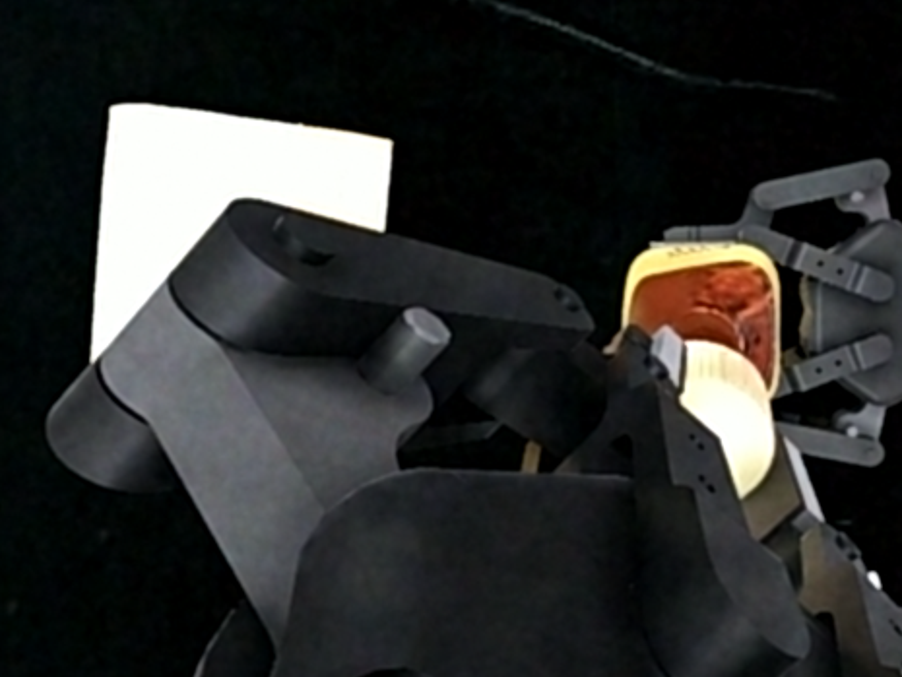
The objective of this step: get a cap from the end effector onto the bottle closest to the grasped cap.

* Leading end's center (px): (703,400)
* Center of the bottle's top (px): (703,363)
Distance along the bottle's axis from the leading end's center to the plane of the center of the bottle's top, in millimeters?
Hard to tell when looking along the axis: about 14 to 34 mm. A side view would help.
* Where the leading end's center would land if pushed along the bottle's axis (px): (702,377)
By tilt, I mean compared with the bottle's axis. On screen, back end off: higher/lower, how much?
Lower, 7°
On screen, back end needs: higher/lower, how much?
Higher, 7°
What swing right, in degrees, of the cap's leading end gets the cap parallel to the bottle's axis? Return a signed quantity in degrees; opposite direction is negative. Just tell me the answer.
-1
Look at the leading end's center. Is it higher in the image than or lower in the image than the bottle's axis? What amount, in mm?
Lower, 4.0 mm
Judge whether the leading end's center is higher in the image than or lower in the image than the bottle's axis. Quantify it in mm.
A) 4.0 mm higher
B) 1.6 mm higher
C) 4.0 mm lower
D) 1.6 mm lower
C
